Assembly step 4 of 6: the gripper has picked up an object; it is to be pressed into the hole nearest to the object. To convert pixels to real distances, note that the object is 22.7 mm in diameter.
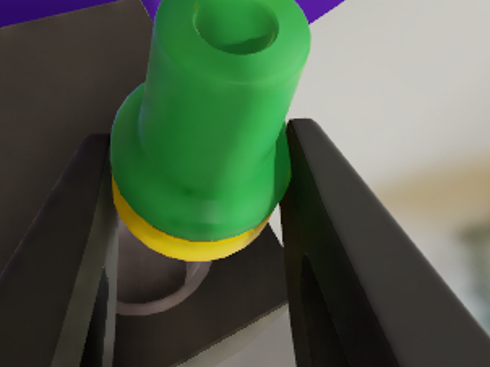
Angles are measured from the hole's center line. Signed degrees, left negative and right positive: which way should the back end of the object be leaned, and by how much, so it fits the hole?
+4°

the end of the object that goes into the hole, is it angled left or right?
right

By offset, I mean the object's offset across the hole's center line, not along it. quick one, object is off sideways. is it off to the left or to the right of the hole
to the right

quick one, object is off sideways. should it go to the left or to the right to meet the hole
to the left
